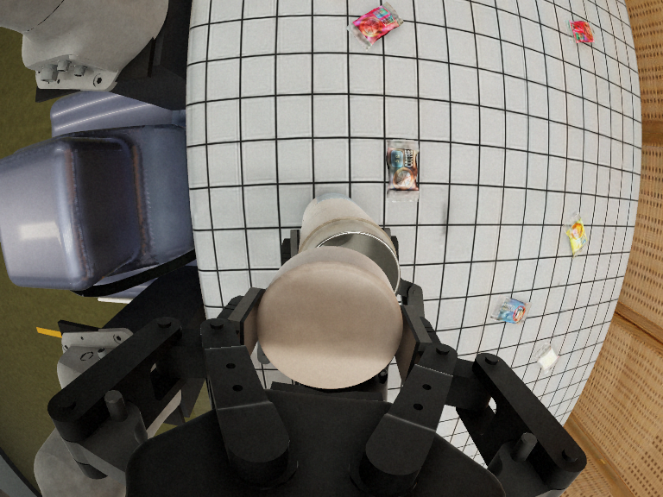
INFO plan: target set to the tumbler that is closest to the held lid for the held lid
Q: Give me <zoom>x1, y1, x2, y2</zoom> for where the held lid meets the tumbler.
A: <zoom>210, 180, 460, 430</zoom>
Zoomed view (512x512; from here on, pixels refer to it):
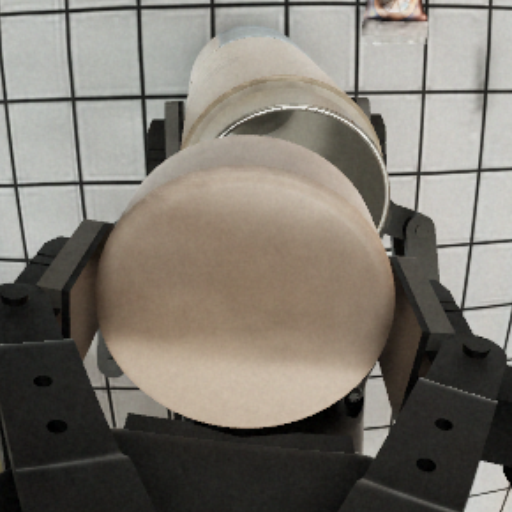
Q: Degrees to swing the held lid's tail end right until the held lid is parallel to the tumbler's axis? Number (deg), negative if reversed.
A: 5
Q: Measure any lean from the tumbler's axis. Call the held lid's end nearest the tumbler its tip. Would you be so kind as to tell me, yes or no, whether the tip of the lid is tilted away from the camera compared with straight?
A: Yes
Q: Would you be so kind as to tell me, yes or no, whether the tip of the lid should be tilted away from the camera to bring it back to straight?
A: No
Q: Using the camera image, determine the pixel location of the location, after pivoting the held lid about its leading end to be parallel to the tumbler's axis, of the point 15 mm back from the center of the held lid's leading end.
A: (251, 292)
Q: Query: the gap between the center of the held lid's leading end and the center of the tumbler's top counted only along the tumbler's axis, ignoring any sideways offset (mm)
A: 21.2
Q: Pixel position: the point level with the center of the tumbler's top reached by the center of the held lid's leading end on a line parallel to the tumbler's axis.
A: (242, 226)
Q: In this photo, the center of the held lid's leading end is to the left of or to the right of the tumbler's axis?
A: Left
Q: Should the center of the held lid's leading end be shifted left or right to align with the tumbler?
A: Right
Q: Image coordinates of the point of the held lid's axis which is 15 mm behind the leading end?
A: (245, 291)
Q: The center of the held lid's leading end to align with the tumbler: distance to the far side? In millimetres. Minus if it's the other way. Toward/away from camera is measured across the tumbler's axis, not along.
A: -3.1
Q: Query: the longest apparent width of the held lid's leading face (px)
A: 259
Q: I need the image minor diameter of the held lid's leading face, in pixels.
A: 233
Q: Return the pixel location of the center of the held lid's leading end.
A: (247, 261)
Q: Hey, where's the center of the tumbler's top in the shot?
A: (291, 204)
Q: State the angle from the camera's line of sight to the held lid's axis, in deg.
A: 26
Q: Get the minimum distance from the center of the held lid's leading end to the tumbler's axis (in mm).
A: 14.7
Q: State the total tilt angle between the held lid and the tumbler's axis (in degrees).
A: 5
